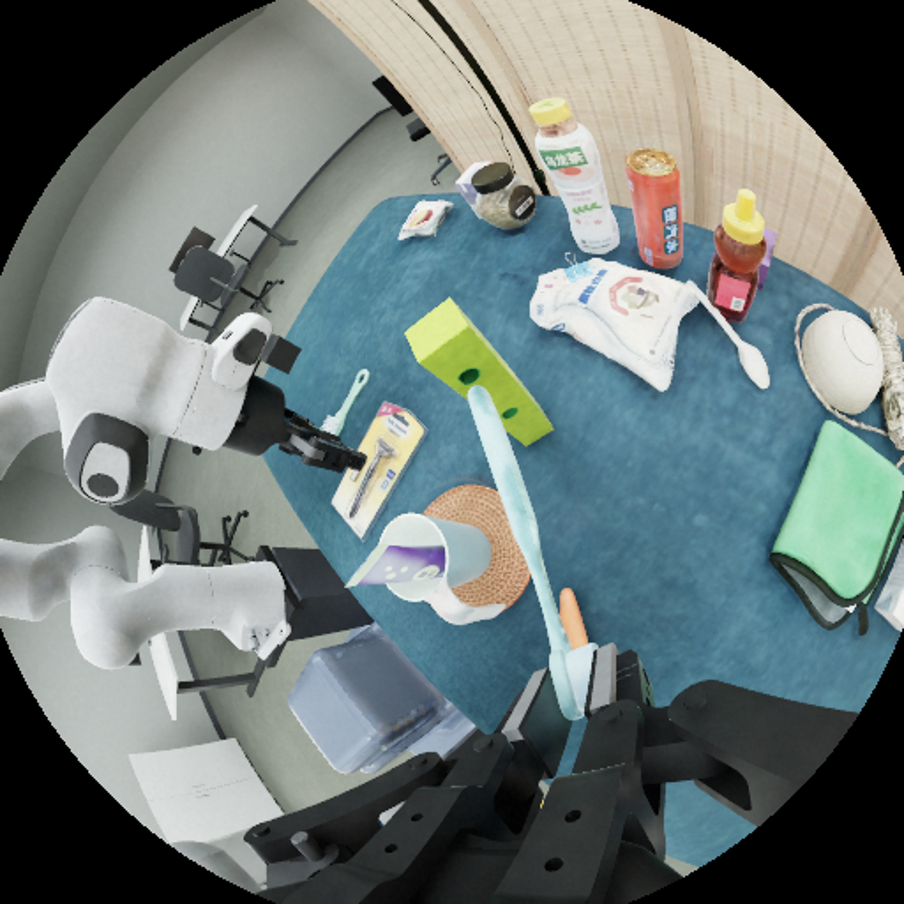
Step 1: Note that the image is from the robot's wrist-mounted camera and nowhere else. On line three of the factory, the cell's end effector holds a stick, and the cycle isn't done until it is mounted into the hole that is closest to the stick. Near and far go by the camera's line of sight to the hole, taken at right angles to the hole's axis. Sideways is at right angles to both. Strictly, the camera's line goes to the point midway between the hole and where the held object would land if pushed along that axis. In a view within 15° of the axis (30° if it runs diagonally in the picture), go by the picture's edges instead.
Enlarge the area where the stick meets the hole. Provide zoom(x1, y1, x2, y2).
zoom(350, 330, 530, 510)
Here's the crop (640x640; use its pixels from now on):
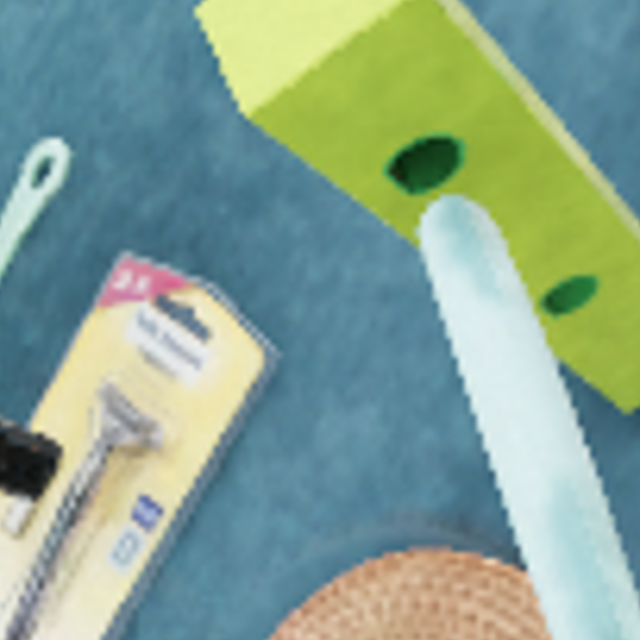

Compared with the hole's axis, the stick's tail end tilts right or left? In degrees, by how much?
left, 4°

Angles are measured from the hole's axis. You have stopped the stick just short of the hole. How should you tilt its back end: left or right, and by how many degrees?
Right, 4°

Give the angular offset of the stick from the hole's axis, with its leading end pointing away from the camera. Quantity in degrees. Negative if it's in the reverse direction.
+22

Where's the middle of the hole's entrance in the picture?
(424, 165)

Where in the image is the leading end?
(447, 211)

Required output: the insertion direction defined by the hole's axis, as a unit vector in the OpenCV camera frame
[-0.36, -0.83, 0.43]

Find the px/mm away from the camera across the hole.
3.1

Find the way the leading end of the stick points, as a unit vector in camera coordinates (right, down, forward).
[-0.14, -0.68, 0.72]

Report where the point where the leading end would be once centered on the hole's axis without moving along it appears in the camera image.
(448, 209)

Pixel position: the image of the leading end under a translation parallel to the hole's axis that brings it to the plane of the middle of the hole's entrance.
(423, 167)
